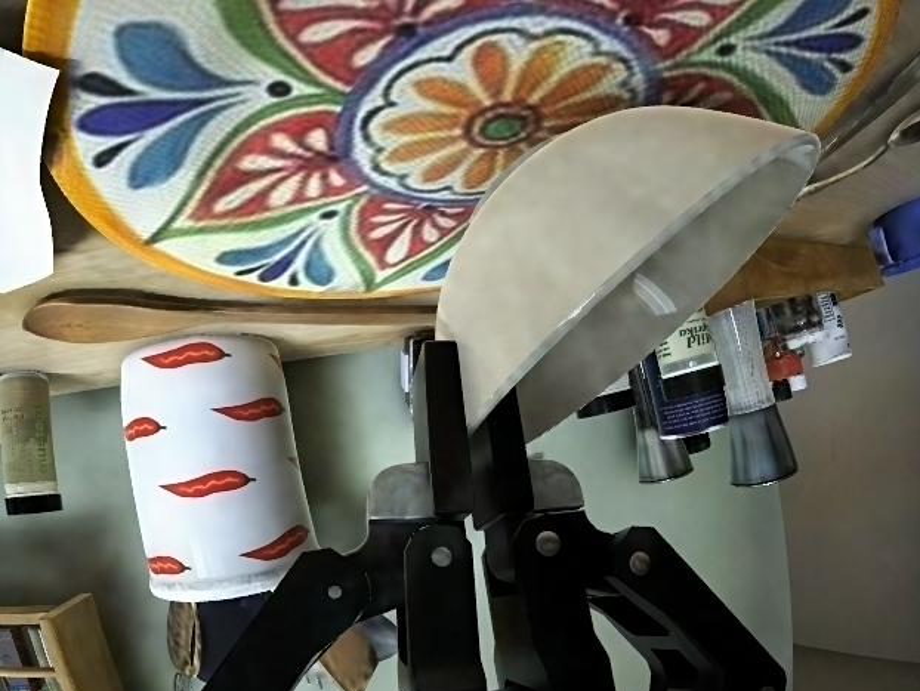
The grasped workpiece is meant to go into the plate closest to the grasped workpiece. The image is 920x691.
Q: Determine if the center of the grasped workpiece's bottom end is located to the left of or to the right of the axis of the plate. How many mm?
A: 6.3 mm right
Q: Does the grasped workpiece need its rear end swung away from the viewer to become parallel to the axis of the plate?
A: Yes
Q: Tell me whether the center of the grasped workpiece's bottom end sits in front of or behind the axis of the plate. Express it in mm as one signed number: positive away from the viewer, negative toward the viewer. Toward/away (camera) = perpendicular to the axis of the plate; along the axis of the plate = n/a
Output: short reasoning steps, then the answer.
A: Leading end at [539, 203], plate at [504, 156]
Gap along the axis ≈ 13.6 mm
Pushed straight in, it lands at [528, 169]
Its miss has a component of 18.7 px away from the viewer
Scale that way ≈ 1.51 px/mm
Offset = 18.7 / 1.51 = 12.4 mm
=> 12.4
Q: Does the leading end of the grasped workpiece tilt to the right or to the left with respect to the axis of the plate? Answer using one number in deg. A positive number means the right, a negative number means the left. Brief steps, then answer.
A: Leading end at [539, 203]
50 mm back along its center line: [643, 317]
If it were straight, that would be at [579, 351]
The difference has a component of 69.3 px to the right
At about 3.29 px/mm, that's 69.3 / 3.29 = 21.1 mm
Its rear end leans asin(21.1 / 50) = 25° that way, so its leading end points to the left
=> -25
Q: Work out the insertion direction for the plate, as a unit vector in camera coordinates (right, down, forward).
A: [-0.21, -0.97, 0.15]
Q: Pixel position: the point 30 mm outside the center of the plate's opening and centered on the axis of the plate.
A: [528, 240]
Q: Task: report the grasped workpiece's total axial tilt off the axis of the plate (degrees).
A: 25
